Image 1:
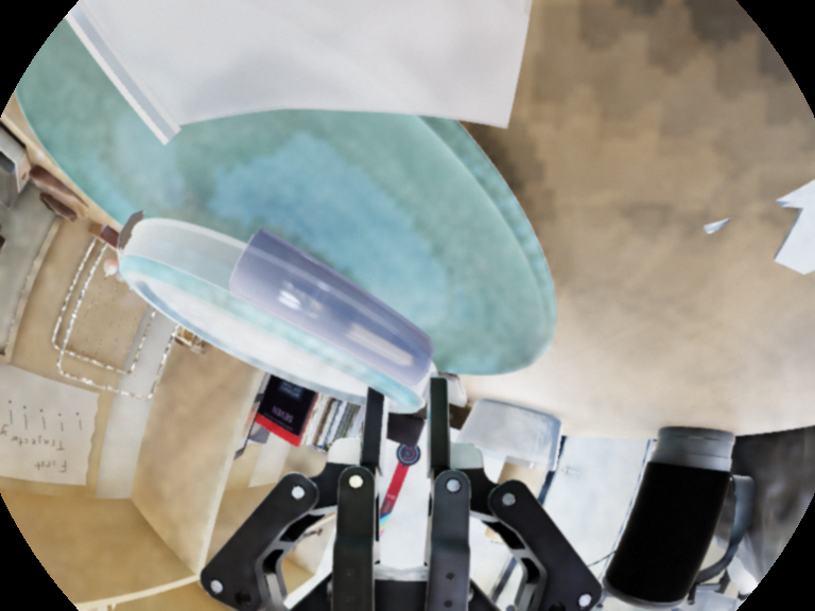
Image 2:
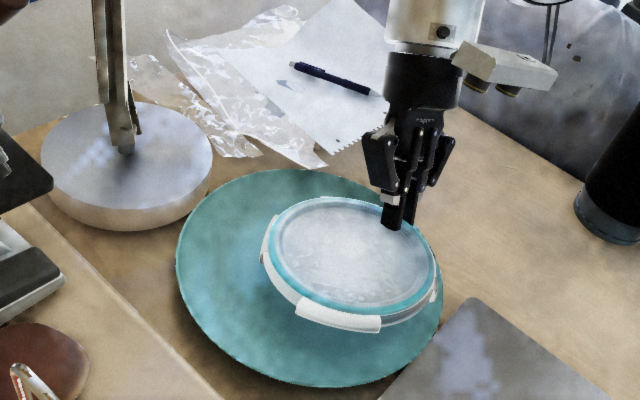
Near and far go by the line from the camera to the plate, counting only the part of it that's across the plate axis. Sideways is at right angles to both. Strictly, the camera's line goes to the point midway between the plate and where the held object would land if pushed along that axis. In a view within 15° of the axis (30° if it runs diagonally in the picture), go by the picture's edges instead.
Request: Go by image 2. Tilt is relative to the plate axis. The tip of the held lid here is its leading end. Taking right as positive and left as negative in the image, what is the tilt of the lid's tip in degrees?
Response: 3.5°

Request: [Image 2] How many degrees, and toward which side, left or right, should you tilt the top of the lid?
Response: 3.5 degrees, right

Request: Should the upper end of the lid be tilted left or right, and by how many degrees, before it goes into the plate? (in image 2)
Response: Right, 3.5 degrees

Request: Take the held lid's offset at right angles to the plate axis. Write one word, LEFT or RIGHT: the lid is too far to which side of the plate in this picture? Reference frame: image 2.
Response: RIGHT

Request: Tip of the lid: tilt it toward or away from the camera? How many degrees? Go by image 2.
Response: Away, 7.3°
